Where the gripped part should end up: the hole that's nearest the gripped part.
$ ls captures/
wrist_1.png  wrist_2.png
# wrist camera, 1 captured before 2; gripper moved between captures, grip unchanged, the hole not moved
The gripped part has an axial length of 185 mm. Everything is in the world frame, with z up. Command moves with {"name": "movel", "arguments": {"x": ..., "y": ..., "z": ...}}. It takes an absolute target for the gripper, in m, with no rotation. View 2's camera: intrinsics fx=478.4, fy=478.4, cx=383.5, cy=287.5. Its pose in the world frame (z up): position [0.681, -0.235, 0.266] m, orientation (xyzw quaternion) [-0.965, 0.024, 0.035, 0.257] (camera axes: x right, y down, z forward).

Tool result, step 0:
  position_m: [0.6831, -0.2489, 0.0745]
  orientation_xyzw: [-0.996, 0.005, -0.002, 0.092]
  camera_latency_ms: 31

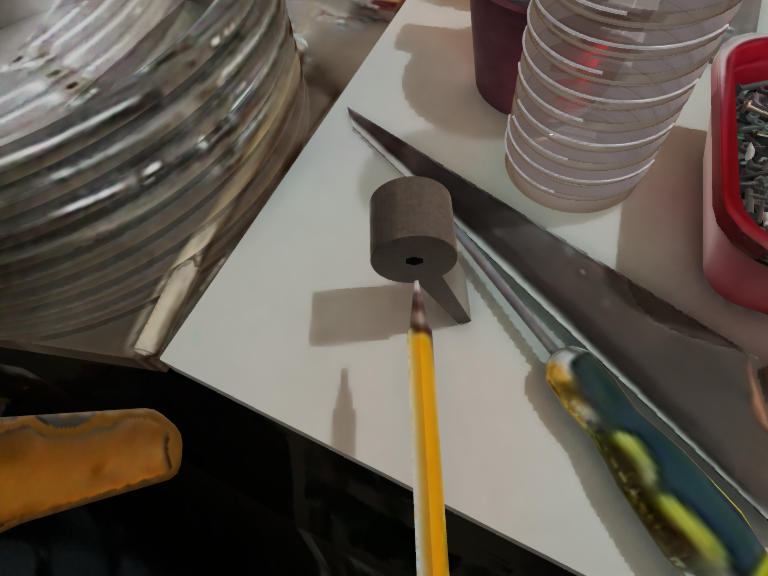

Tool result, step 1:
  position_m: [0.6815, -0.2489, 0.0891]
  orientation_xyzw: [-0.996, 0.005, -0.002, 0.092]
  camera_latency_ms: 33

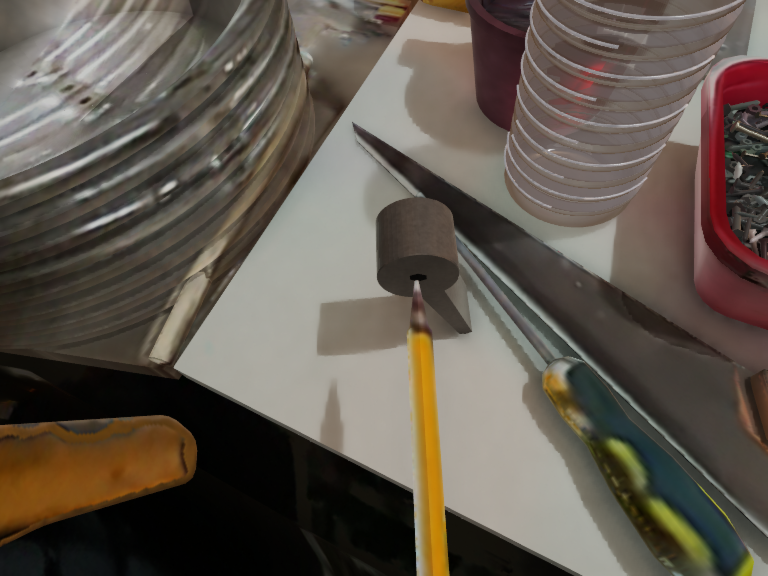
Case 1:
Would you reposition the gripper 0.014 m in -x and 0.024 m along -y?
{"name": "movel", "arguments": {"x": 0.6675, "y": -0.2729, "z": 0.0891}}
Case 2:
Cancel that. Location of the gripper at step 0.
[0.6831, -0.2489, 0.0745]
